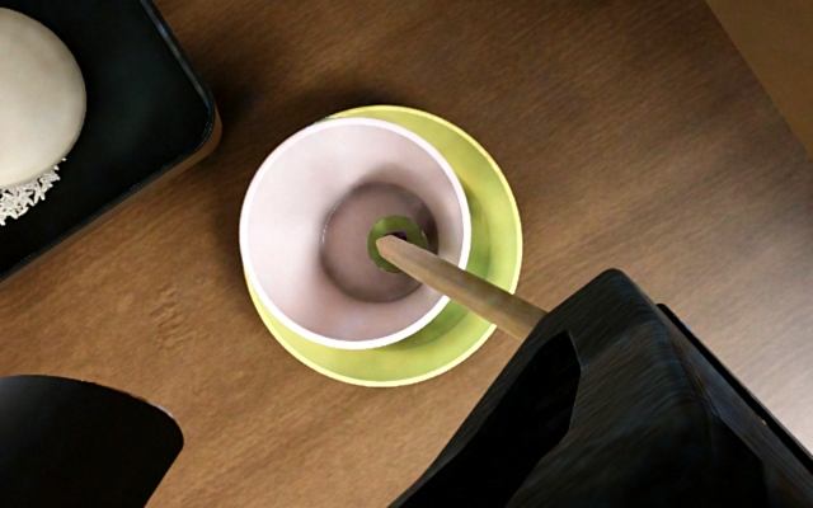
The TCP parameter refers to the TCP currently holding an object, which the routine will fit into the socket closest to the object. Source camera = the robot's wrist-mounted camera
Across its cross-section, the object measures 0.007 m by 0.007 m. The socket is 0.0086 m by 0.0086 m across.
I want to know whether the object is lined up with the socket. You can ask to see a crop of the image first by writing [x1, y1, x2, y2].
[330, 180, 460, 310]
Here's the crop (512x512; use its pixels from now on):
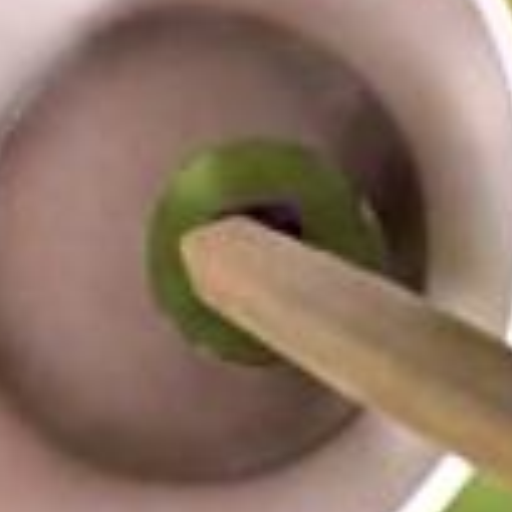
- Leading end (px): (220, 257)
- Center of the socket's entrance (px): (258, 250)
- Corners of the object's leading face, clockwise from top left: (174, 235), (242, 211), (266, 279), (198, 304)
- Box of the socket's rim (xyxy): [207, 199, 309, 301]
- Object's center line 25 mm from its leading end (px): (260, 279)
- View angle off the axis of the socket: 6 deg
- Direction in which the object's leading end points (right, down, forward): [-0.17, -0.09, 0.98]
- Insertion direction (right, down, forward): [0.07, 0.04, 1.00]
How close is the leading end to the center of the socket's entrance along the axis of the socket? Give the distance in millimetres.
Hard to tell from nearly end-on: probably 0 to 20 mm. A side view would settle it.
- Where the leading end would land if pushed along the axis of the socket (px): (226, 260)
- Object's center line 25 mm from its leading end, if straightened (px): (192, 242)
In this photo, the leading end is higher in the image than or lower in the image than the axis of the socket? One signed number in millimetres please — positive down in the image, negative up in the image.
0.9
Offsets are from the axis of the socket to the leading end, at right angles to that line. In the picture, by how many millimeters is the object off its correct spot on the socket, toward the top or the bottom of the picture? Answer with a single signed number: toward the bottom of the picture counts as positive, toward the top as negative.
+0.9 mm
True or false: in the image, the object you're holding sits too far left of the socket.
True
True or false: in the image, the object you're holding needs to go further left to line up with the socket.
False
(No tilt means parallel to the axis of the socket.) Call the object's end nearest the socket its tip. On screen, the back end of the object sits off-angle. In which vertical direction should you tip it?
Up
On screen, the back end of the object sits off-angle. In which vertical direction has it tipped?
Down
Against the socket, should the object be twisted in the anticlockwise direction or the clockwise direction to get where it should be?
clockwise
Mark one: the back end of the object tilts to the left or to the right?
right
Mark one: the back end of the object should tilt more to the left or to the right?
left
